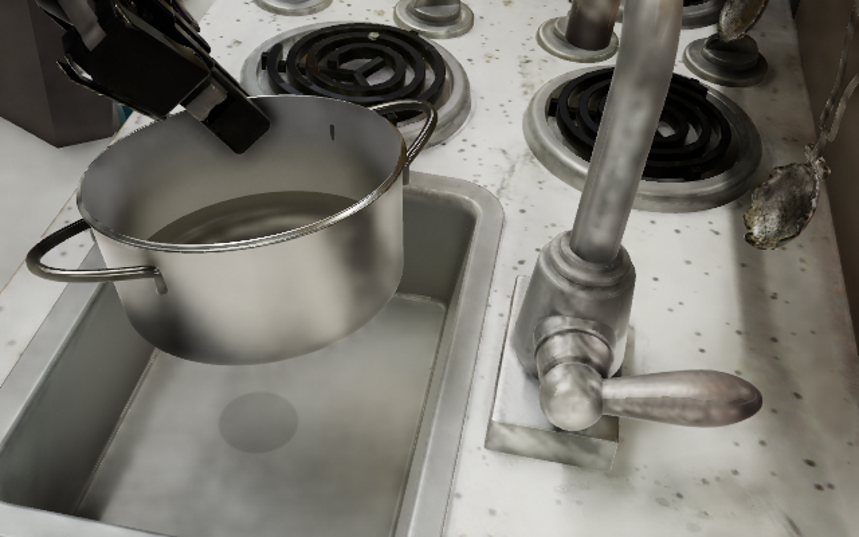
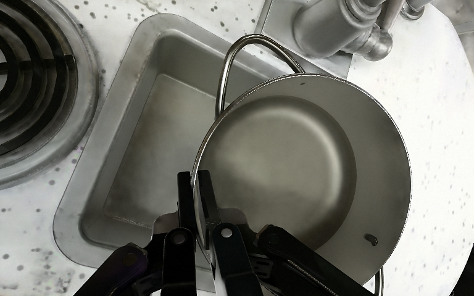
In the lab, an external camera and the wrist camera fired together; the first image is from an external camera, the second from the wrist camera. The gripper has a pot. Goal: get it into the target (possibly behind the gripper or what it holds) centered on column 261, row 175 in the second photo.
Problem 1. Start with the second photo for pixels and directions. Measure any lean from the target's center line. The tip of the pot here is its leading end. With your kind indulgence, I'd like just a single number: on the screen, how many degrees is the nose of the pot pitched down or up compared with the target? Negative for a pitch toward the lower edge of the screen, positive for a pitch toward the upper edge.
+7.6°
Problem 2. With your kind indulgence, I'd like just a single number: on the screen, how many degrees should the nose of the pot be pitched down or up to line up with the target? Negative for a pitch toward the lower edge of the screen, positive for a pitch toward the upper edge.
-7.6°
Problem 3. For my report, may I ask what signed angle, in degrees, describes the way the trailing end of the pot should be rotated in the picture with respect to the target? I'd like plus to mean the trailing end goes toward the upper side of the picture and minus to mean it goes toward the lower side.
+7.6°
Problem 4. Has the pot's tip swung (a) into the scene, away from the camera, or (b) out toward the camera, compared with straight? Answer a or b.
a
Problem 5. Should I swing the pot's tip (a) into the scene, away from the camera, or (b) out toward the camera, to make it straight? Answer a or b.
b
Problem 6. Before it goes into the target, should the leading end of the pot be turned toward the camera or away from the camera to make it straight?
toward
